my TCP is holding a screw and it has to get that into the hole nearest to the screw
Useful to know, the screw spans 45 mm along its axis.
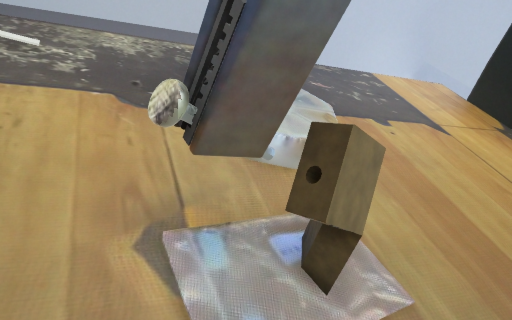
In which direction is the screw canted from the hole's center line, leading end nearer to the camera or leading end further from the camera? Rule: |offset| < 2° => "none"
further
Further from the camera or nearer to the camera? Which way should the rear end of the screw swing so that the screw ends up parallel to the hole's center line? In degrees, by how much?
further, 3.5°
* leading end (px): [269, 154]
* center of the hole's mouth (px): [313, 174]
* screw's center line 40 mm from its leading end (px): [178, 108]
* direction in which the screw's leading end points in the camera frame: [0.61, 0.28, 0.74]
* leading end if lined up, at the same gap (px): [270, 153]
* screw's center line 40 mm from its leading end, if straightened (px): [173, 107]
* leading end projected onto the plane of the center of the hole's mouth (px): [313, 175]
